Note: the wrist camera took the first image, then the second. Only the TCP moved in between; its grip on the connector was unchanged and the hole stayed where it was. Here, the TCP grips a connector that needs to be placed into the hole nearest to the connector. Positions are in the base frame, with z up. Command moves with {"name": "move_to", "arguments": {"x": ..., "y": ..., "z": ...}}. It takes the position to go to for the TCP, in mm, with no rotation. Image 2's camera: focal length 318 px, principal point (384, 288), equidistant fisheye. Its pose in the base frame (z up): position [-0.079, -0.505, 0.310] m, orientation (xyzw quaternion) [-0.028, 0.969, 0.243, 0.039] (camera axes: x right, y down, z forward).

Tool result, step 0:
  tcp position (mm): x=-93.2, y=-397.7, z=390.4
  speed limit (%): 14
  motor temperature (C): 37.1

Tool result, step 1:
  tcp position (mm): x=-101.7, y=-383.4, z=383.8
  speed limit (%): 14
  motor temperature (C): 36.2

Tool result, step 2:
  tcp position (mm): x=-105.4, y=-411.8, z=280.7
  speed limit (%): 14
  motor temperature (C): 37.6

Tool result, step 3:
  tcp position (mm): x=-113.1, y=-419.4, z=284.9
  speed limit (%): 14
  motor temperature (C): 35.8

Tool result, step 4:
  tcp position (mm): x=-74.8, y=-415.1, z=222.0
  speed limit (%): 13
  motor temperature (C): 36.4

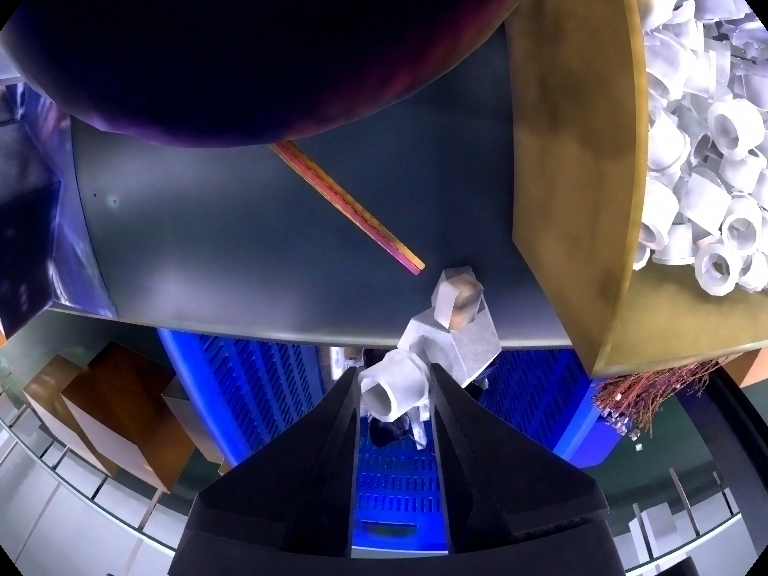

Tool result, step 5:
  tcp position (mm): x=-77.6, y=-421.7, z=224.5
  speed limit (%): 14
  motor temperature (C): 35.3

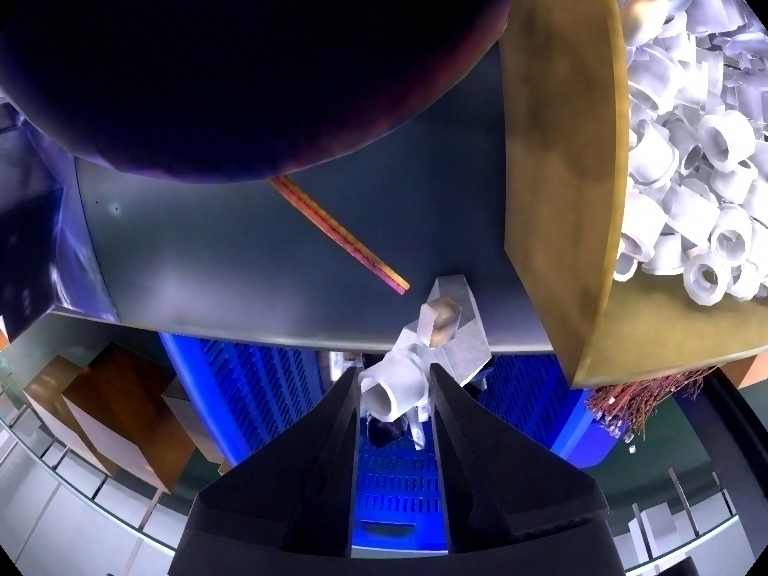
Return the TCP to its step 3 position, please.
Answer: {"name": "move_to", "arguments": {"x": -113.1, "y": -419.4, "z": 284.9}}
